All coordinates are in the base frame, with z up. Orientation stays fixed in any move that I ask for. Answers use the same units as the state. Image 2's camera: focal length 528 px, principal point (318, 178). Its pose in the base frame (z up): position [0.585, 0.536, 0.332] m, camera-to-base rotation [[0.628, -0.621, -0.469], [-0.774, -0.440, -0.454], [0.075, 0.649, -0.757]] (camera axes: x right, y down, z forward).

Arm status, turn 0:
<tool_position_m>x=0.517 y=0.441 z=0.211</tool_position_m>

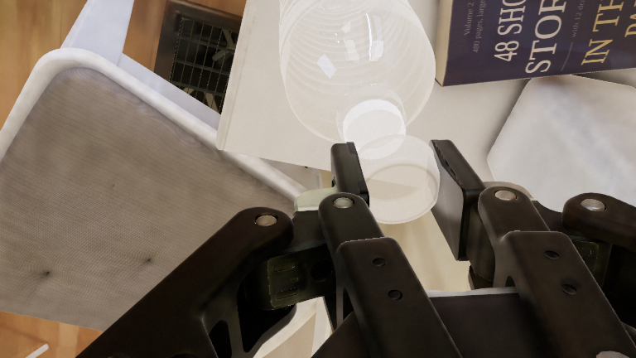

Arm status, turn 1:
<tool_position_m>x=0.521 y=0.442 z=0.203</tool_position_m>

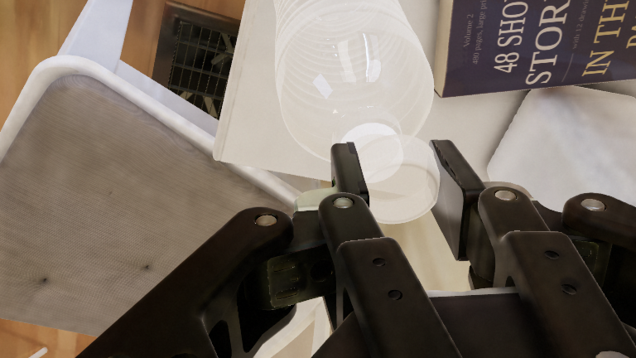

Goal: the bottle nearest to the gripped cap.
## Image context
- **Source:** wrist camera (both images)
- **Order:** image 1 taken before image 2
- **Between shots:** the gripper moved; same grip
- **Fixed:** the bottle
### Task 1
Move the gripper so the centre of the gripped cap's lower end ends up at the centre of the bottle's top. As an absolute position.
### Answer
x=0.513 y=0.440 z=0.188
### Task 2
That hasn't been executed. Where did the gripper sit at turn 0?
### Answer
x=0.517 y=0.441 z=0.211
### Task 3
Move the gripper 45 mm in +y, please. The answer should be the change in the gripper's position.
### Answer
x=0.000 y=0.045 z=0.000
